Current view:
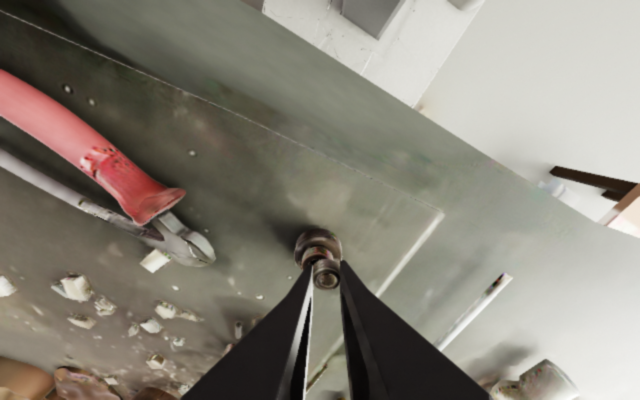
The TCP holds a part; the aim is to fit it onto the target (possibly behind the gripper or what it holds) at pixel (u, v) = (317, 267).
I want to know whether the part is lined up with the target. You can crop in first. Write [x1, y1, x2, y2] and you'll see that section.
[270, 240, 370, 340]
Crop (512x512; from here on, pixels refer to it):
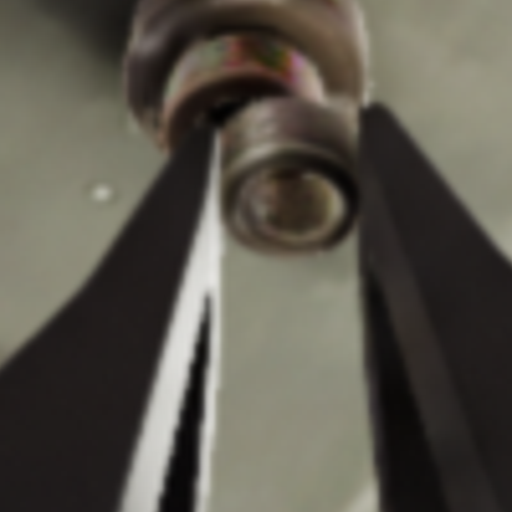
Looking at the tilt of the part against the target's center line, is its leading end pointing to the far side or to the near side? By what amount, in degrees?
1° to the near side
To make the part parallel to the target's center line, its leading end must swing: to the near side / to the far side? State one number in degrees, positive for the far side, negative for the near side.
1
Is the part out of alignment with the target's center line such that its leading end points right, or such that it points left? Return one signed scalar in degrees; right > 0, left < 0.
-1
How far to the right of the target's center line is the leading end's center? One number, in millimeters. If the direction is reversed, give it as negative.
5.1
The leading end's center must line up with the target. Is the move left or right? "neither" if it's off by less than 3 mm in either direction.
Left
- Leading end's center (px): (287, 148)
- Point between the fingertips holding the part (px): (287, 157)
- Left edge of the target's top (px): (159, 138)
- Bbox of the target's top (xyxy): [160, 74, 325, 204]
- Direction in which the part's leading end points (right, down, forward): [0.02, -0.41, 0.91]
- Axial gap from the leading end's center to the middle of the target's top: 1.5 mm
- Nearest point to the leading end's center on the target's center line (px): (242, 151)
